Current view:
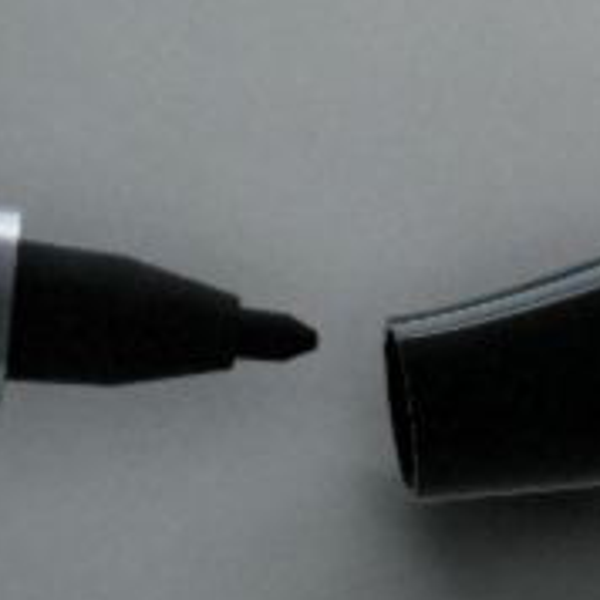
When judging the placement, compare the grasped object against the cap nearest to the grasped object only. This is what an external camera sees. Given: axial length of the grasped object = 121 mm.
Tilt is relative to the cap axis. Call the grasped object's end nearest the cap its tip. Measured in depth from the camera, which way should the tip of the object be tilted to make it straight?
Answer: Toward the camera
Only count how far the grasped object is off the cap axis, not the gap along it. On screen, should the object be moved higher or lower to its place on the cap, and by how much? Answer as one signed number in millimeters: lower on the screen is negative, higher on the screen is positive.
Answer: -6 mm
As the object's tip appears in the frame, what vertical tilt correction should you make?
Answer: Tip tilted up
